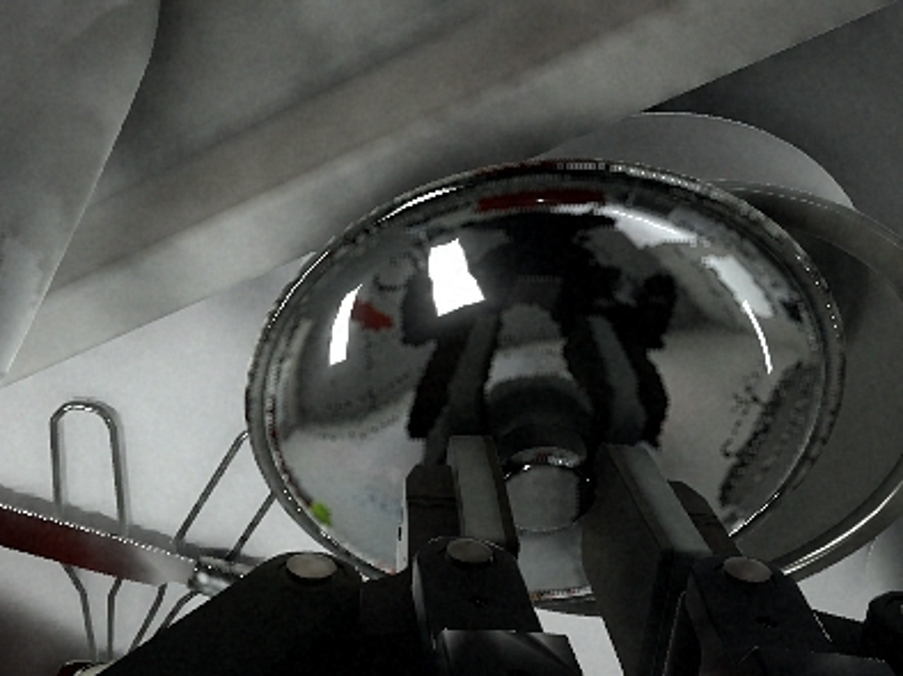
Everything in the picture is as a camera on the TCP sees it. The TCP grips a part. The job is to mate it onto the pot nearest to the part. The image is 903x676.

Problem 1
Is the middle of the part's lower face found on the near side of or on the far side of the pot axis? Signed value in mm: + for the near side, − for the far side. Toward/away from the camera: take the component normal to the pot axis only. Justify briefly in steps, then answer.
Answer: Leading end at (532, 415), pot at (649, 444)
Gap along the axis ≈ 2.6 mm
Pushed straight on, it lands at (532, 405)
Its miss has a component of 55.3 px to the near side
Scale that way ≈ 4.32 px/mm
Offset = 55.3 / 4.32 = 12.8 mm
So: 12.8
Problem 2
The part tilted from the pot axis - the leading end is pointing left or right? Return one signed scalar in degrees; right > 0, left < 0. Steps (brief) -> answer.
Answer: Leading end at (532, 415)
10 mm back along its center line: (538, 457)
If it were straight, that would be at (536, 457)
The difference has a component of 1.5 px right
At about 6.44 px/mm, that's 1.5 / 6.44 = 0.2 mm
Its back end leans asin(0.2 / 10) = 1° that way, so its leading end points left
So: -1
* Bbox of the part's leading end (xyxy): [246, 155, 840, 595]
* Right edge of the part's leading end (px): (842, 364)
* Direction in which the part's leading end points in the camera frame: [0.06, -0.69, 0.72]
